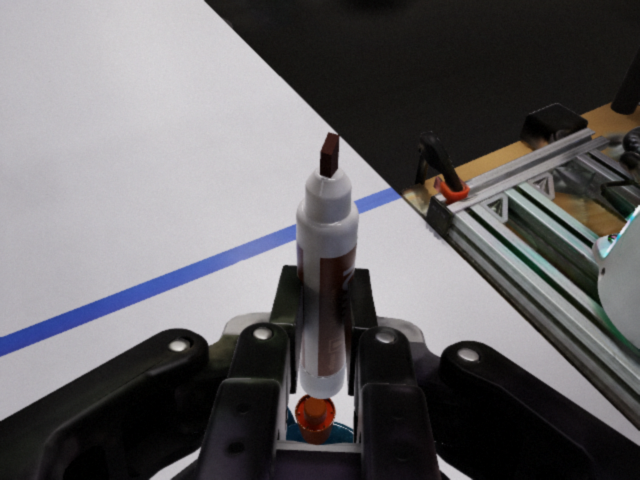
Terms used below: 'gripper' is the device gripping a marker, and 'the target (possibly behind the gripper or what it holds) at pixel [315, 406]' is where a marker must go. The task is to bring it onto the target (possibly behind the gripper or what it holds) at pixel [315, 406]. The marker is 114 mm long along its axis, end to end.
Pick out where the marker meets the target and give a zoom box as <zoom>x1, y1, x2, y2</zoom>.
<zoom>230, 310, 370, 450</zoom>
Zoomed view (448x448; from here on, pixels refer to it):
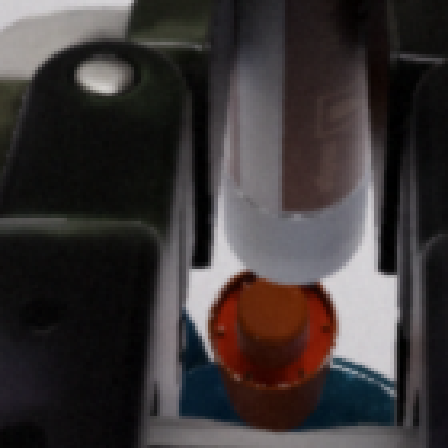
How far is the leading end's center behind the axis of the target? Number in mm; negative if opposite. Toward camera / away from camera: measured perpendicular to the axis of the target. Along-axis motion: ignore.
-2
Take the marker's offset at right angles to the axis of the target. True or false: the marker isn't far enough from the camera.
True
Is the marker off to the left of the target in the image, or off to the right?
It's off to the right.
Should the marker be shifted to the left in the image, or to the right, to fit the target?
It should be shifted to the left.
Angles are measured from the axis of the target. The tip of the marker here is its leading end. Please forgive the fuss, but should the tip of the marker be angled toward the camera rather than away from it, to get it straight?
No
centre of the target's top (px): (272, 308)
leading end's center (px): (294, 219)
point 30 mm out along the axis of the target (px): (269, 206)
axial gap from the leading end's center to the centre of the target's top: 31 mm
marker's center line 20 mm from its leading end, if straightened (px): (294, 137)
